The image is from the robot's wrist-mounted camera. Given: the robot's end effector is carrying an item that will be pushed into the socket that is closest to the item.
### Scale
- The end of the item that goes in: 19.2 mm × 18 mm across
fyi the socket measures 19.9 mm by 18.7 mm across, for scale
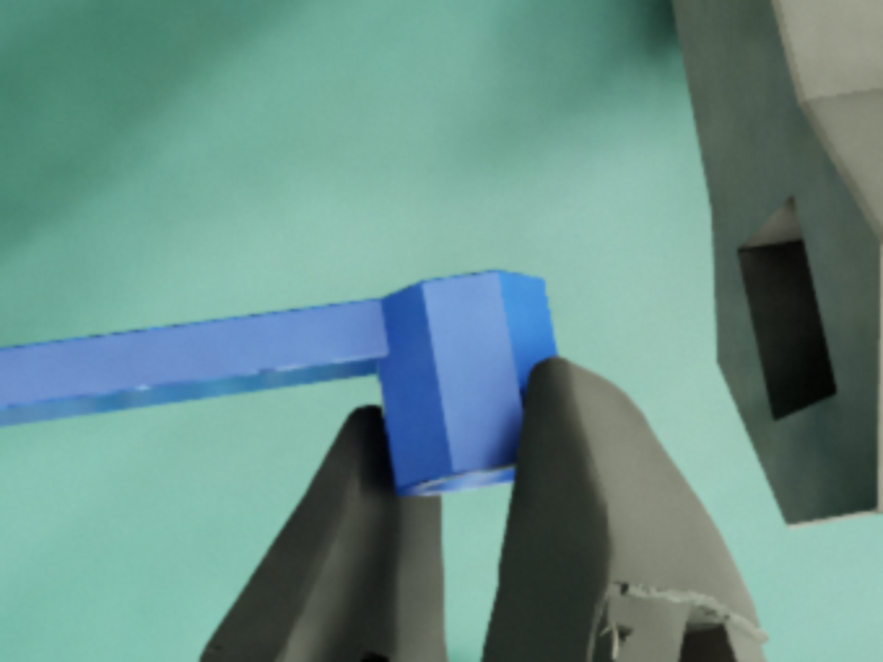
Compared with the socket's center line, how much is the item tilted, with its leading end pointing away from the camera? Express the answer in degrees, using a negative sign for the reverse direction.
1

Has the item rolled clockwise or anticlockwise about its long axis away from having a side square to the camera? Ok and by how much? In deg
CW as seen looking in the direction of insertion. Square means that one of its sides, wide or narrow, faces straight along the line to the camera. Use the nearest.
Anticlockwise, 10°

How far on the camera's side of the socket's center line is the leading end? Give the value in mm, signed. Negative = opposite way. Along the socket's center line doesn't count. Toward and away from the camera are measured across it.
0

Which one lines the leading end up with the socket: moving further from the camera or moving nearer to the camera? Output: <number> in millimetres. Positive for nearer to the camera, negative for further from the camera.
0

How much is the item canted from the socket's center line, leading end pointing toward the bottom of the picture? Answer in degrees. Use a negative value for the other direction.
0

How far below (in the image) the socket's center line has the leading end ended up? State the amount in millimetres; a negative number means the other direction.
2

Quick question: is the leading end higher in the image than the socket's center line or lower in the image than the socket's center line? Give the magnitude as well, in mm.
Lower, 2 mm
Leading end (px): (554, 375)
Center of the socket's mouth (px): (782, 315)
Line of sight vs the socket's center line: 69°

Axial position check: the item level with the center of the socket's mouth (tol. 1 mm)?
No
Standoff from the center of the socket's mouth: 24 mm
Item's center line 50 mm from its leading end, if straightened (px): (70, 453)
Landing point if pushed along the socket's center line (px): (785, 337)
